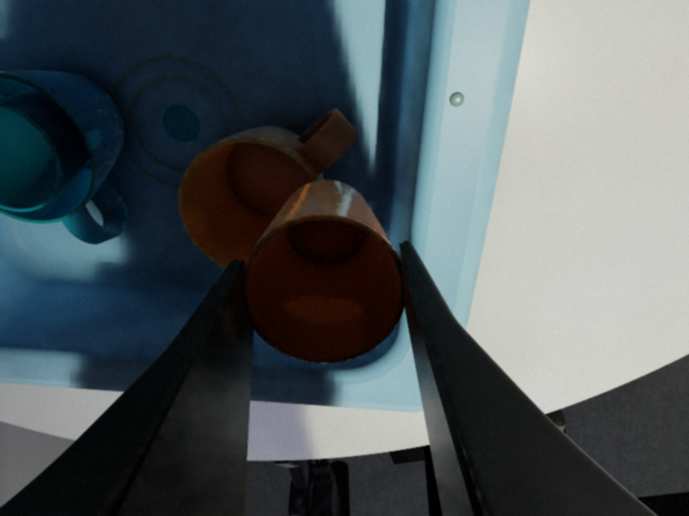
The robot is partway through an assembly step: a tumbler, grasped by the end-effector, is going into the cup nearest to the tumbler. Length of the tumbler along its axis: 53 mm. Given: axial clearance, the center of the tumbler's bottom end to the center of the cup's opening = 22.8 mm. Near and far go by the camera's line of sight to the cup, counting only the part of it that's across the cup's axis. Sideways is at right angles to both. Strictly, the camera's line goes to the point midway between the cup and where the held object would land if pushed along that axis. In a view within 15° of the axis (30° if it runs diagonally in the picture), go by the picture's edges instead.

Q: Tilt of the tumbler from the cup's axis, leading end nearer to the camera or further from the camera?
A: Further

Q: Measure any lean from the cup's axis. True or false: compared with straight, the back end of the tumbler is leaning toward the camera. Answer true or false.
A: true

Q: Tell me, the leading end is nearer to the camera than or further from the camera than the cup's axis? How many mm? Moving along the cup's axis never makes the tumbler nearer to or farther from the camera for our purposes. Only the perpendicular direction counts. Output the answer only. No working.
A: 18 mm nearer

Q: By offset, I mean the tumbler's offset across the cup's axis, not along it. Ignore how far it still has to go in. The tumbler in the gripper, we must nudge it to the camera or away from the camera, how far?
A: Away from the camera, 18 mm.

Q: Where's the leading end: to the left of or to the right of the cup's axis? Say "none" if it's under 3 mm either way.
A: Right

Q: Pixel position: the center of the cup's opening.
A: (252, 212)

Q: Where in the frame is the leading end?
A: (326, 222)

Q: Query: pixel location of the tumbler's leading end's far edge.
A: (311, 261)

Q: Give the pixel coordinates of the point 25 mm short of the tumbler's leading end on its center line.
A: (325, 251)

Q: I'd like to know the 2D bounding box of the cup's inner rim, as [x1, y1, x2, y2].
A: [181, 142, 323, 272]

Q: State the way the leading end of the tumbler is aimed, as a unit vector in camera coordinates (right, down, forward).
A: [-0.02, -0.40, 0.92]

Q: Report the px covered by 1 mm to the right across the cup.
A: 2.6

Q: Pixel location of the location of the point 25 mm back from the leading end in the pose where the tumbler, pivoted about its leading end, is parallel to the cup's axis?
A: (318, 259)

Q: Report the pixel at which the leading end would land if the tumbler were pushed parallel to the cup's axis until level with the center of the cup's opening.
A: (332, 196)
